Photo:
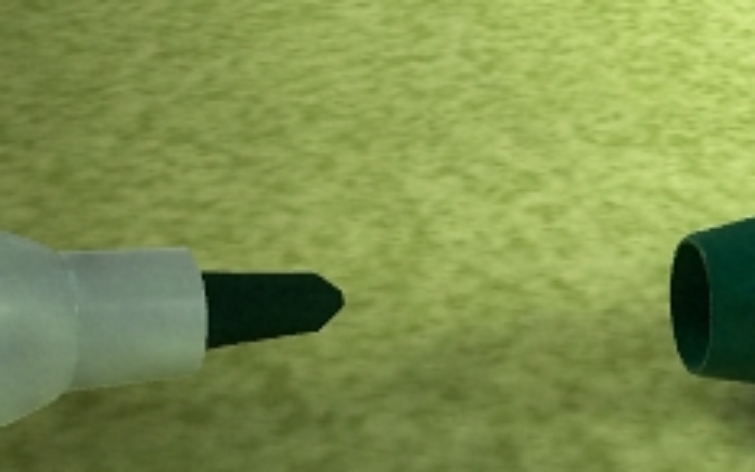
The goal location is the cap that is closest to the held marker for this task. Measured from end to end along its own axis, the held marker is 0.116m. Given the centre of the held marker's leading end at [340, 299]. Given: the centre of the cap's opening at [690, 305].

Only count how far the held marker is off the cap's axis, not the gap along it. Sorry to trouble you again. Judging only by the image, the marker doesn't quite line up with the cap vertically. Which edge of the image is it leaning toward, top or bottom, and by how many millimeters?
Top, 2.4 mm
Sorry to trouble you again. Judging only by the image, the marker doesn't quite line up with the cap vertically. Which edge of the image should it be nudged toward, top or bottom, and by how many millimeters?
Bottom, 2.4 mm
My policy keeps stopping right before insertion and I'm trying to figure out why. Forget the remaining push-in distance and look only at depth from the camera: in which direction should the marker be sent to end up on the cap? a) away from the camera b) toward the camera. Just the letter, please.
b
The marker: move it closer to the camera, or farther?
Closer
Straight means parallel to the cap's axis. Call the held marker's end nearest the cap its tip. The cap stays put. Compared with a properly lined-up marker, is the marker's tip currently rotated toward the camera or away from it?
The tip is rotated 11.4° away from the camera.
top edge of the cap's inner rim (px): [686, 241]
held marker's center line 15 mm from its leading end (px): [145, 315]
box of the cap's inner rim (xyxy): [671, 241, 711, 370]
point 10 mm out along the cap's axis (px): [575, 313]
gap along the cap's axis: 28.5 mm
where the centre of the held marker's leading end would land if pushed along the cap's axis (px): [683, 277]
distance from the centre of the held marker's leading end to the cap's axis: 3.0 mm
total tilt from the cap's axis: 11.4°
